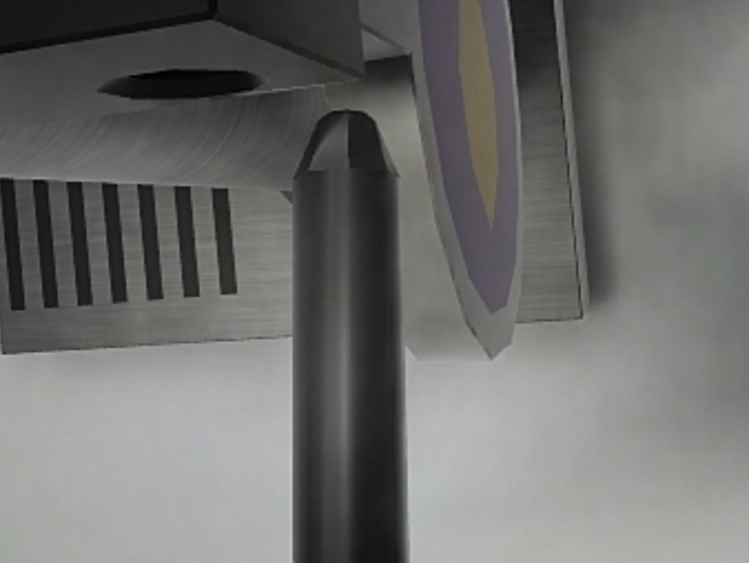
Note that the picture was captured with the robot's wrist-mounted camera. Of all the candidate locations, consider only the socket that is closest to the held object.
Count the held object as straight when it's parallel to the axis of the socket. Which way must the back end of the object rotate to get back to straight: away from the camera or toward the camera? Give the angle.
Away from the camera, 9°
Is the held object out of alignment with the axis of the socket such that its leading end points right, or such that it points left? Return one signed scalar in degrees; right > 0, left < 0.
5
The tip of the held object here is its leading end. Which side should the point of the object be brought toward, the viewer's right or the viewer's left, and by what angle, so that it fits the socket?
The viewer's left, 5°
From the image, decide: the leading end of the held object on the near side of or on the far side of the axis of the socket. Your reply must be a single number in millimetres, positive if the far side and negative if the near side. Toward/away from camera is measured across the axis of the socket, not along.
1.2
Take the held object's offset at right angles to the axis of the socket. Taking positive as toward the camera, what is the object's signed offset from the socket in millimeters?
-1.2 mm
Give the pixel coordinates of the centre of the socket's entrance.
(184, 79)
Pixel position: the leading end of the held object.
(346, 116)
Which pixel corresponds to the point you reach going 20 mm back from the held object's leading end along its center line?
(350, 454)
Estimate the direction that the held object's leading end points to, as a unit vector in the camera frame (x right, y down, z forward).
[-0.03, -0.98, 0.17]
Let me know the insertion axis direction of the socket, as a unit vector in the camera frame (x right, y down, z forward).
[-0.09, -1.00, 0.00]
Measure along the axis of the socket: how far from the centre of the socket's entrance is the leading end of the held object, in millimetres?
2.6 mm
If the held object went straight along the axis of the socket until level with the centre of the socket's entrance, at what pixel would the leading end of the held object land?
(342, 73)
